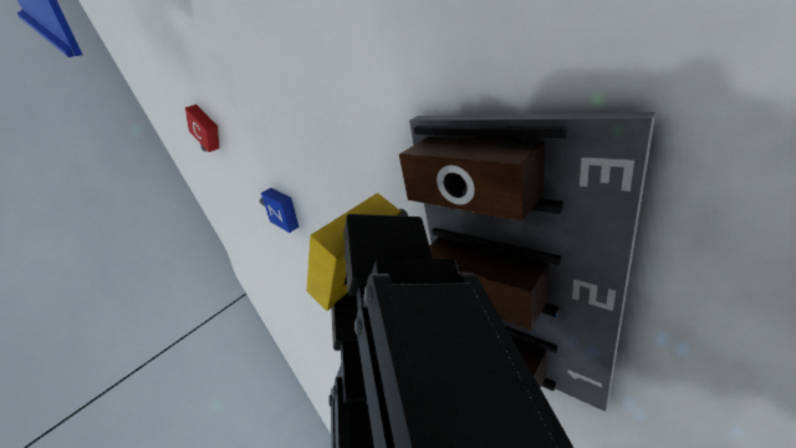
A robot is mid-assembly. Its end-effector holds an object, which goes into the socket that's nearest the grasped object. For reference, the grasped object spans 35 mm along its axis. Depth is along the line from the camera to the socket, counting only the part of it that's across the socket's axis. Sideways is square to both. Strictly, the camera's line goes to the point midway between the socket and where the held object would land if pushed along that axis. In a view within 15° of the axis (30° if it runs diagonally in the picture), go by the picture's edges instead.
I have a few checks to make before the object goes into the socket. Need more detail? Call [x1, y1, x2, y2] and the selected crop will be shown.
[370, 130, 500, 260]
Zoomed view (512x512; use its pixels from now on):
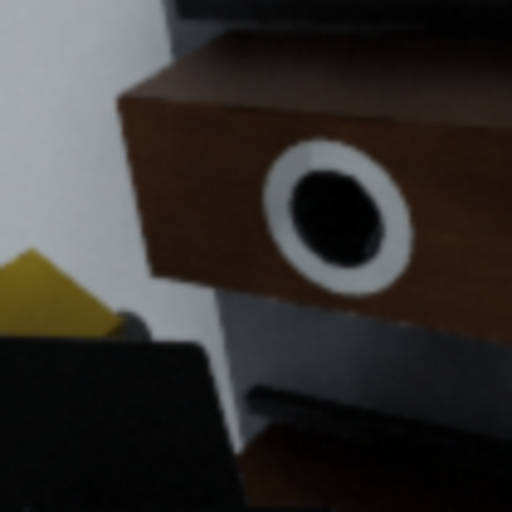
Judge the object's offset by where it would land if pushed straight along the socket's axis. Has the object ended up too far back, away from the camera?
Yes
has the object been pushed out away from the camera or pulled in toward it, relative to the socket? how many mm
pushed out away from the camera, 9.8 mm
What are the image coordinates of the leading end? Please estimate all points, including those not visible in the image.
[133, 333]
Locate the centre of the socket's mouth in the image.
[336, 219]
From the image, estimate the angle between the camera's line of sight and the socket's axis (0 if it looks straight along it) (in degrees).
41°
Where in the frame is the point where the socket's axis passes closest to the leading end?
[222, 311]
